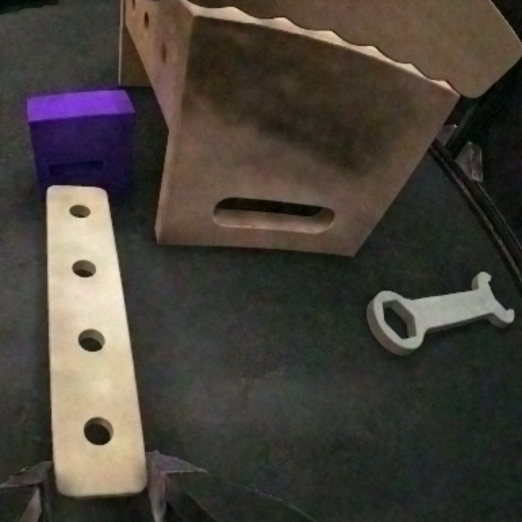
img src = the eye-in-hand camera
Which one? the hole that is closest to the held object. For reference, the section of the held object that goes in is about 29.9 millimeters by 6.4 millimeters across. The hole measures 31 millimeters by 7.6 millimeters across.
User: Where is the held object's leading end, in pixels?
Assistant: [75, 189]
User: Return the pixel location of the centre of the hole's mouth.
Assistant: [77, 167]
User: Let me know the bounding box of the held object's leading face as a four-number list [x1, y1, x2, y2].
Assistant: [49, 184, 102, 195]
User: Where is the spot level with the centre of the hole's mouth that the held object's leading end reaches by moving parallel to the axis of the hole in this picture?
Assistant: [70, 164]
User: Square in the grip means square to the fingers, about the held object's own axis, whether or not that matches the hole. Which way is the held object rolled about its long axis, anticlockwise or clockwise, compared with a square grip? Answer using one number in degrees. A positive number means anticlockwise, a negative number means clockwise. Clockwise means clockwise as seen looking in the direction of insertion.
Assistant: -8.2
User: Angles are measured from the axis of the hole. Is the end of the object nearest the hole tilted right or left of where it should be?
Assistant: right
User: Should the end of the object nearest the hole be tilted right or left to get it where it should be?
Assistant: left
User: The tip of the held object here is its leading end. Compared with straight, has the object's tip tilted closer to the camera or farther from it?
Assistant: Farther from the camera.
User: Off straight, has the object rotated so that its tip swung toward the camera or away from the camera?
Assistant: Away from the camera
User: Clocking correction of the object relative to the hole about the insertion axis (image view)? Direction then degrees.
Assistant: CCW 8.5 deg
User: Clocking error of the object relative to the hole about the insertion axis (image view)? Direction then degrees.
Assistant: CW 8.5 deg
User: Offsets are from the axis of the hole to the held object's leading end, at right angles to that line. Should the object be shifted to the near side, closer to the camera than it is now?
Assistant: No
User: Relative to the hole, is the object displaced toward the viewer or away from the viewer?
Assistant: Toward the viewer
